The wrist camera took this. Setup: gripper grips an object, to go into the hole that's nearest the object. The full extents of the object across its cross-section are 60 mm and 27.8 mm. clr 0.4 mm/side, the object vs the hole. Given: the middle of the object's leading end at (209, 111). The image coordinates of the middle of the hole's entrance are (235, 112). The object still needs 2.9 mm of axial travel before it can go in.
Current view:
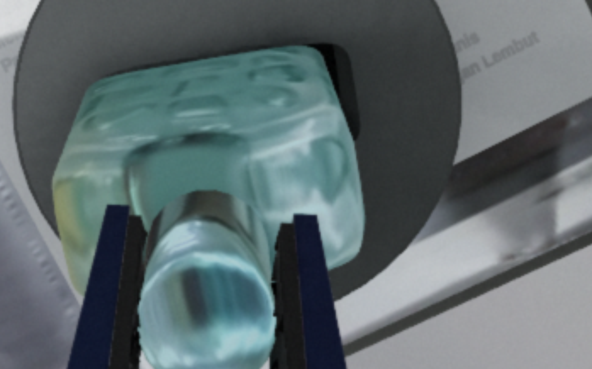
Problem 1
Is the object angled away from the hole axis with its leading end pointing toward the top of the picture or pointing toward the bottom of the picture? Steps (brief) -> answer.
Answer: Leading end at (209, 111)
50 mm back along its center line: (208, 187)
If it were straight, that would be at (212, 166)
The difference has a component of 22.1 px toward the bottom of the picture
At about 4.74 px/mm, that's 22.1 / 4.74 = 4.7 mm
Its tail end leans asin(4.7 / 50) = 5° that way, so its leading end points toward the top of the picture
=> up

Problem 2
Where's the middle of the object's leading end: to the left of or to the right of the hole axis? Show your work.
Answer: Leading end at (209, 111), hole at (235, 112)
Gap along the axis ≈ 2.9 mm
Pushed straight in, it lands at (209, 108)
Its miss has a component of 26.5 px left
Scale that way ≈ 3.99 px/mm
Offset = 26.5 / 3.99 = 6.6 mm
=> left

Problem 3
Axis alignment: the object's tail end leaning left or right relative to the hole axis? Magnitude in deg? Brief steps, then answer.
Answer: Leading end at (209, 111)
50 mm back along its center line: (208, 187)
If it were straight, that would be at (212, 166)
The difference has a component of 4.2 px left
At about 4.92 px/mm, that's 4.2 / 4.92 = 0.9 mm
Its tail end leans asin(0.9 / 50) = 1° that way, so its leading end points right
=> left, 1 deg

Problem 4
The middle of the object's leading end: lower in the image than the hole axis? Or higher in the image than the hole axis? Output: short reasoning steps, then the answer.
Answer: Leading end at (209, 111), hole at (235, 112)
Gap along the axis ≈ 2.9 mm
Pushed straight in, it lands at (209, 108)
Its miss has a component of 3.5 px toward the top of the picture
Scale that way ≈ 3.89 px/mm
Offset = 3.5 / 3.89 = 0.9 mm
=> higher
